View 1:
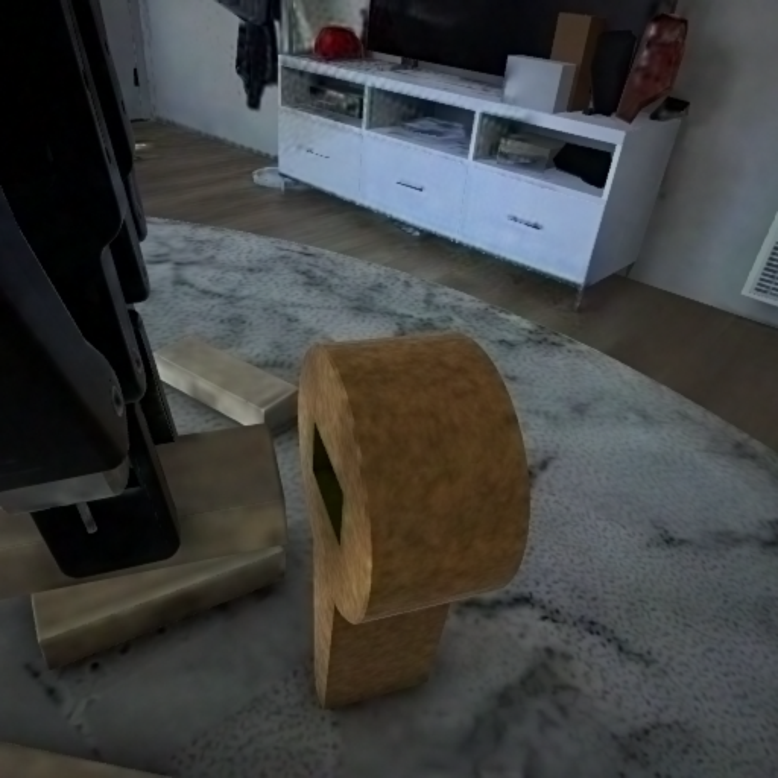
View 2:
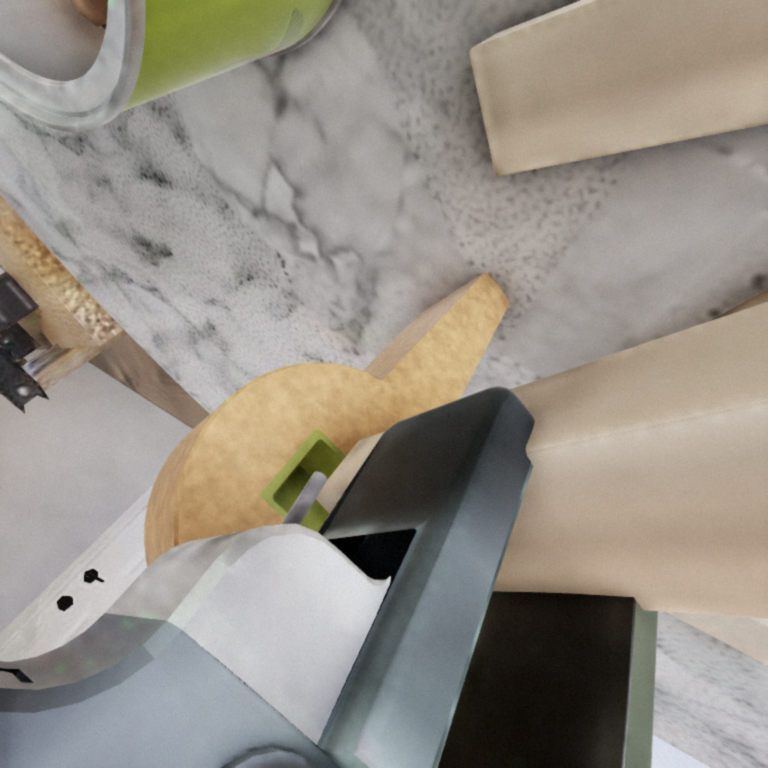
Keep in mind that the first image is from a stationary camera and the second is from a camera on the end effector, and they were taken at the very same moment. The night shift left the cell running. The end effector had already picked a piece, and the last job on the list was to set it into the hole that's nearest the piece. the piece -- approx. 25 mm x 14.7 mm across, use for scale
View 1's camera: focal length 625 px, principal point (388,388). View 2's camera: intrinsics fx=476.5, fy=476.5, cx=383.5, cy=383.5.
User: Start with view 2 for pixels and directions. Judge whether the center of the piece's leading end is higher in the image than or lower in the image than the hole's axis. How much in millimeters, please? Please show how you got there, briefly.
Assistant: Leading end at (379,515), hole at (342,510)
Gap along the axis ≈ 10.3 mm
Pushed straight in, it lands at (352,518)
Its miss has a component of 9.6 px down in the image
Scale that way ≈ 5.2 px/mm
Offset = 9.6 / 5.2 = 1.8 mm
So: Lower, 1.8 mm
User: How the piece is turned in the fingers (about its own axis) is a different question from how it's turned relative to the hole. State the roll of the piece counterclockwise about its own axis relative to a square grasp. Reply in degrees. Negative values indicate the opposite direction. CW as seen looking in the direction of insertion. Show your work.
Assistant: Across its leading end, its midline runs from (336,466) to (420,561)
Square in the fingers, that would run from (334,468) to (422,559)
So it's rolled about 2° clockwise
So: -2
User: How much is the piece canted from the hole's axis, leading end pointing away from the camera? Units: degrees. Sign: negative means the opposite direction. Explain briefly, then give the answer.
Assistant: If it were straight, the piece would be seen about 33° from end-on
It's seen about 37° from end-on
Its rear end leans 37 - 33 = 4° away from the camera, so its leading end points toward the camera
So: -4
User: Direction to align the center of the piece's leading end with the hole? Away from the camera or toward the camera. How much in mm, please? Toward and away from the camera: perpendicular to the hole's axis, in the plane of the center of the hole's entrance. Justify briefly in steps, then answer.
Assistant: View 2: leading end at (379,515), hole at (342,510)
View 1: leading end at (278,480), hole at (326,481)
Let g be the gap along the axis, d the offset away from view 2's camera, and s the offset downward in view 2
s ≈ 1.8 mm
In view 2 it looks 6.6 mm out along the axis: 0.48 g + 0.88 d - 0.02 s = 6.6
In view 1 it looks 10.5 mm out along the axis: 0.98 g + 0.2 d + 0.01 s = 10.5
Solving: g = 10.3 mm, d = 1.9 mm
So: Toward, 1.9 mm
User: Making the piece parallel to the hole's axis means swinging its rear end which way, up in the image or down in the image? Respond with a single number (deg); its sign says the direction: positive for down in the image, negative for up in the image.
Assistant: +1
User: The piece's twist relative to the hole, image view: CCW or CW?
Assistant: CW
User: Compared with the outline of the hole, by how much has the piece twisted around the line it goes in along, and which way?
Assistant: Clockwise, 3°.
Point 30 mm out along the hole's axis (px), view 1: (187,503)
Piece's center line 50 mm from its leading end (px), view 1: (34,522)
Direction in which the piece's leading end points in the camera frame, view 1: [0.96, -0.14, 0.24]
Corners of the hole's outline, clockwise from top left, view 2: (320,437), (404,520), (365,585), (270,497)
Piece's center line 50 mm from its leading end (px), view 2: (667,478)
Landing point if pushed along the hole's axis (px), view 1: (323,473)
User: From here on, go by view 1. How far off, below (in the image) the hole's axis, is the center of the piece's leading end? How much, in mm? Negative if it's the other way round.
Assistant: -1.8
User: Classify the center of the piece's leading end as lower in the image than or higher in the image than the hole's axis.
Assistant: Higher
